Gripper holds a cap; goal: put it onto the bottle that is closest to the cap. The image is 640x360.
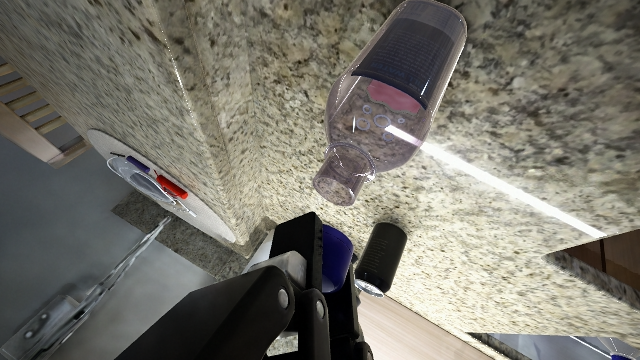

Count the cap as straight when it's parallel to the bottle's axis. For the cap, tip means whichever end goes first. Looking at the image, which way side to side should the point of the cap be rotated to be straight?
Right
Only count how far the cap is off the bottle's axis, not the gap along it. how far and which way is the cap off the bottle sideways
8.5 mm right
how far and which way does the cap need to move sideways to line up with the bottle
8.5 mm left
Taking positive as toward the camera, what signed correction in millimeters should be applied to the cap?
+3.1 mm
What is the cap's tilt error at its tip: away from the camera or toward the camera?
The tip is off by 11.9° away from the camera.
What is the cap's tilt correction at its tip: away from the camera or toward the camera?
The tip needs 11.9° toward the camera.
